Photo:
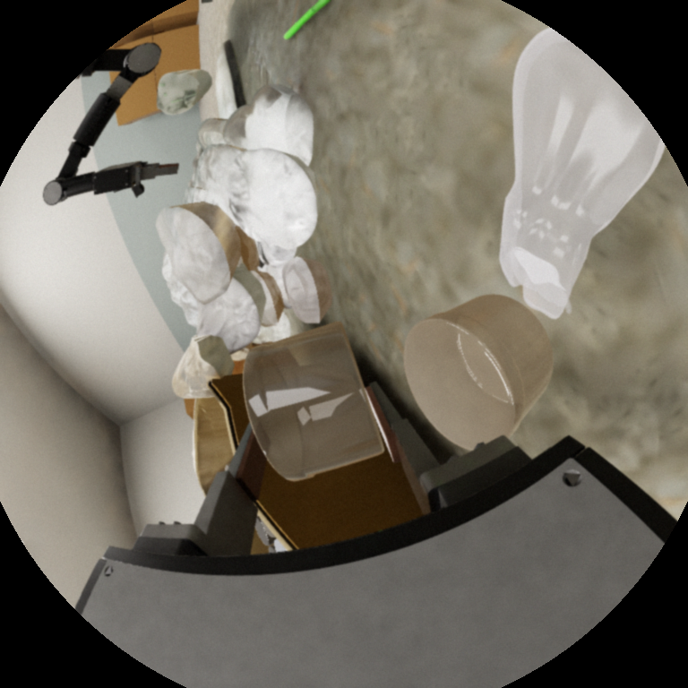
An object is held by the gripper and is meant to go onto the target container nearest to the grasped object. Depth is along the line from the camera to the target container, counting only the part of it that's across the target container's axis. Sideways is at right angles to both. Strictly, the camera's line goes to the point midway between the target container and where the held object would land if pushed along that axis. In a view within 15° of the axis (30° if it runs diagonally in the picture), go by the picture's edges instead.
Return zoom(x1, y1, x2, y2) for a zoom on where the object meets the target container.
zoom(200, 180, 600, 580)
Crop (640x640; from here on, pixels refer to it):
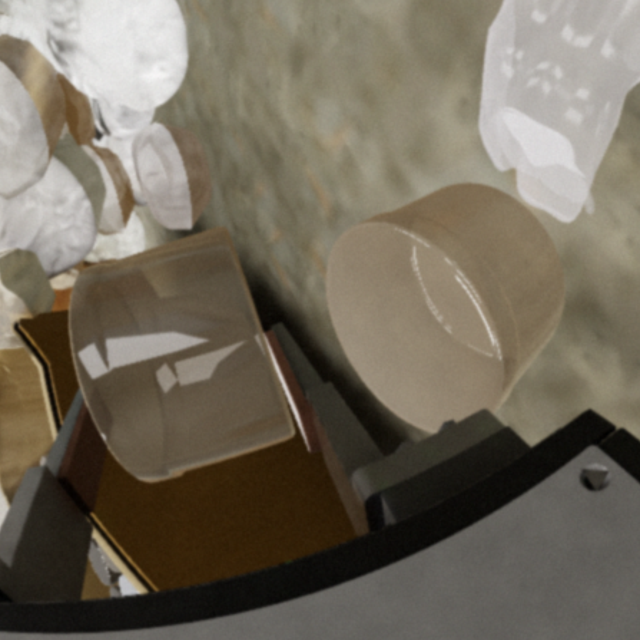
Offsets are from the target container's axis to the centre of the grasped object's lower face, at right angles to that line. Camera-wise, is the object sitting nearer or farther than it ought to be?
farther
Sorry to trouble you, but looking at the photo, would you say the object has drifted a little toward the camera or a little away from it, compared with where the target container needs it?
away
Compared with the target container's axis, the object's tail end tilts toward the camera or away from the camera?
Away
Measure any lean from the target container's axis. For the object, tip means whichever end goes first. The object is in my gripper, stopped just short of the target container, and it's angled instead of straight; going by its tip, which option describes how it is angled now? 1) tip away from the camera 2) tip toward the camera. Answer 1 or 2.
2
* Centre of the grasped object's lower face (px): [261, 330]
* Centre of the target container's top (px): [399, 338]
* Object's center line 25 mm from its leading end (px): [203, 349]
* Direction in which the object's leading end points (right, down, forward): [0.95, -0.32, -0.01]
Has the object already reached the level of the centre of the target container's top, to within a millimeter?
No
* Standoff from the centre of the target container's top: 39.1 mm
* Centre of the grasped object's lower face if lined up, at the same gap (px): [322, 391]
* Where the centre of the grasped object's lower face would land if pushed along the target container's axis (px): [334, 290]
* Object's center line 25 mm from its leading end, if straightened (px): [207, 358]
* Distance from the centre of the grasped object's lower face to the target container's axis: 39.8 mm
